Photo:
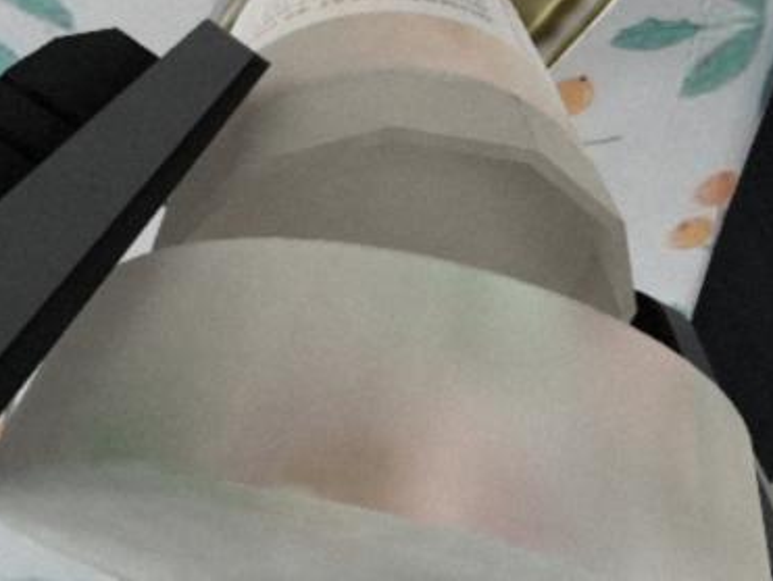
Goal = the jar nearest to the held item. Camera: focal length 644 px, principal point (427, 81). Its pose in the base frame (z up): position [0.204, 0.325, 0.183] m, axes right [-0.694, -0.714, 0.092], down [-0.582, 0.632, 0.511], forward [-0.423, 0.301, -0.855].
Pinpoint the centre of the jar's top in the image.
(396, 330)

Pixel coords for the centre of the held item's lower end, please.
(395, 421)

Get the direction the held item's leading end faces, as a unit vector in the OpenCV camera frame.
[0.17, -0.68, 0.72]

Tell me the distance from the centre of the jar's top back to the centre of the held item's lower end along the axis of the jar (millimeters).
9.8 mm

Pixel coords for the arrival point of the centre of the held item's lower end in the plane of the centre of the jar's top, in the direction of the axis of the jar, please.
(390, 326)

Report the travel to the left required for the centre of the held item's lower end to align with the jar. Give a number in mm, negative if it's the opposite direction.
-0.5

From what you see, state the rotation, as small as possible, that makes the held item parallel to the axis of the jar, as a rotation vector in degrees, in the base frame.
[20, -2, 0]

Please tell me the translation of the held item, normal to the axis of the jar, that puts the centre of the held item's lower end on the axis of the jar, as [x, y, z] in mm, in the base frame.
[-0.8, 0.1, 0.0]

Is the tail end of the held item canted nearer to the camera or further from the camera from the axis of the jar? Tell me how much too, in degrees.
Further, 13°

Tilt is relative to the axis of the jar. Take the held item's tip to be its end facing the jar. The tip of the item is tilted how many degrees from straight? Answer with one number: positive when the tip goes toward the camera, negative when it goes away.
+13°

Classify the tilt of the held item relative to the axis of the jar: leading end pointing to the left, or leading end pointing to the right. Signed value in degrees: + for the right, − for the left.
+15

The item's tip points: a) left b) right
b

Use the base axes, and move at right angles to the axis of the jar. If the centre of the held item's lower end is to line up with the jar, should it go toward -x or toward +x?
-x

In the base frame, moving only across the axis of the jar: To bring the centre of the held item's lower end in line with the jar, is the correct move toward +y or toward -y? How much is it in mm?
+y, 0.1 mm
